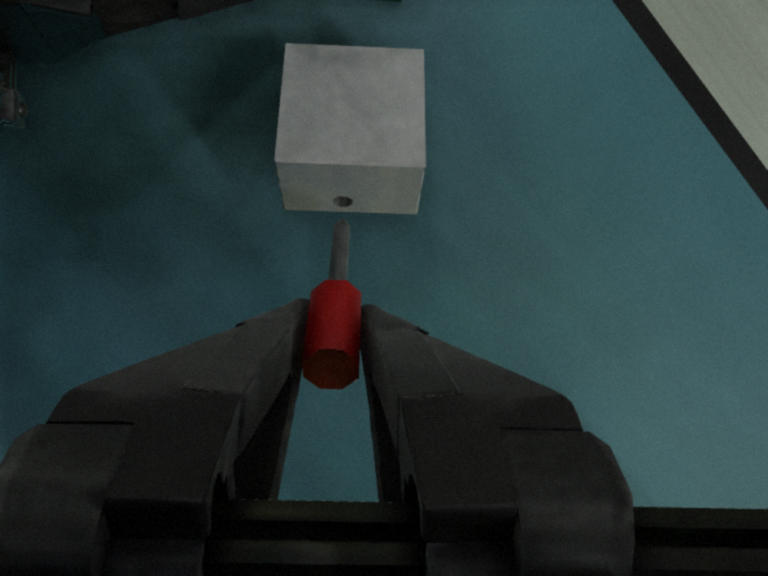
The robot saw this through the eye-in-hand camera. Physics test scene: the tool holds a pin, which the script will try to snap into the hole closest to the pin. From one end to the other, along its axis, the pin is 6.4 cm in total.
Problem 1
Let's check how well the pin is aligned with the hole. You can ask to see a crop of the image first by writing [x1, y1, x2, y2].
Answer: [170, 90, 390, 310]
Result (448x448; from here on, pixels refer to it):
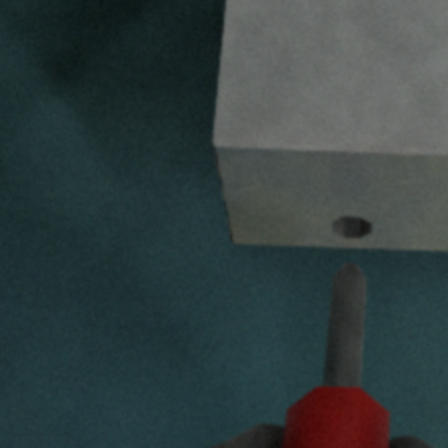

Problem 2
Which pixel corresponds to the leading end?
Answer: (350, 268)

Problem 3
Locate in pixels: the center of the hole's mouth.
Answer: (351, 227)

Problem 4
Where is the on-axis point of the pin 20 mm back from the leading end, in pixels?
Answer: (344, 345)

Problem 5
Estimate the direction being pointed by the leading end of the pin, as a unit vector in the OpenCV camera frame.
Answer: [-0.01, -0.61, 0.79]

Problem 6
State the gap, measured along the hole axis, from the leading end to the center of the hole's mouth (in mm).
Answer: 11.4

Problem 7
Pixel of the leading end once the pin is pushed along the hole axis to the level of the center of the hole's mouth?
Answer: (353, 204)

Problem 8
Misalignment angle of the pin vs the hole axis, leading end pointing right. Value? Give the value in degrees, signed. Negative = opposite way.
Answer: 1

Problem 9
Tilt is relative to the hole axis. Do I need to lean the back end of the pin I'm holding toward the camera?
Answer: No.

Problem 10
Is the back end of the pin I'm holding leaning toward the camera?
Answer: Yes.

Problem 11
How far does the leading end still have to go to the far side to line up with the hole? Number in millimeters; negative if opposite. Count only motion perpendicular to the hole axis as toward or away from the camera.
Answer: 6.9

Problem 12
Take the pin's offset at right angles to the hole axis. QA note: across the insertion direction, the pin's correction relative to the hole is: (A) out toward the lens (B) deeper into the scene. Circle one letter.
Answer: B
